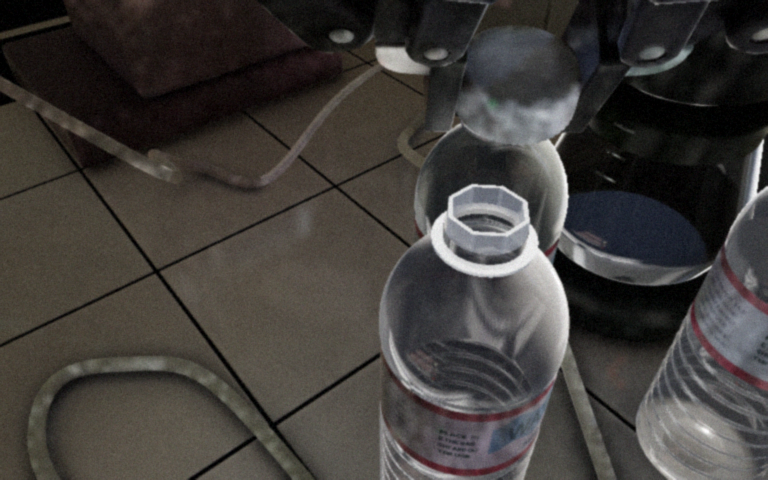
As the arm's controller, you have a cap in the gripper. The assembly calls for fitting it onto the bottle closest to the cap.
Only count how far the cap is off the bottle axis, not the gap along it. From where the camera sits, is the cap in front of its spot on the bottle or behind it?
in front

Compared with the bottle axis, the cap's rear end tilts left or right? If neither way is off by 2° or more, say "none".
Right

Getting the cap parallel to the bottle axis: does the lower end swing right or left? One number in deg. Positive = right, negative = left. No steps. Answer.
3

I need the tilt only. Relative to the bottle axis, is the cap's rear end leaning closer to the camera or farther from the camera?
Closer

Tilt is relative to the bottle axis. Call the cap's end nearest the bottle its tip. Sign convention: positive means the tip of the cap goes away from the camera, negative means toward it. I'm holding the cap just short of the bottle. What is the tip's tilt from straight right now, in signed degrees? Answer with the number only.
14

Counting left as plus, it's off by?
-1.7 mm

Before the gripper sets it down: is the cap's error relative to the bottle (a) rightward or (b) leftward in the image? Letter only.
a
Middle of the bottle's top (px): [488, 208]
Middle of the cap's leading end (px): [512, 99]
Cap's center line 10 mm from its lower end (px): [519, 68]
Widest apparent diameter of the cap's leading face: 124 px
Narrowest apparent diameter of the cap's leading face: 86 px
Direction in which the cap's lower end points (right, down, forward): [0.00, 0.54, 0.84]
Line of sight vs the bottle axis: 51°
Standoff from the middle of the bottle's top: 36.5 mm
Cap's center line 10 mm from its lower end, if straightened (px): [518, 61]
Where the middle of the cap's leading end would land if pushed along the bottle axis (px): [493, 213]
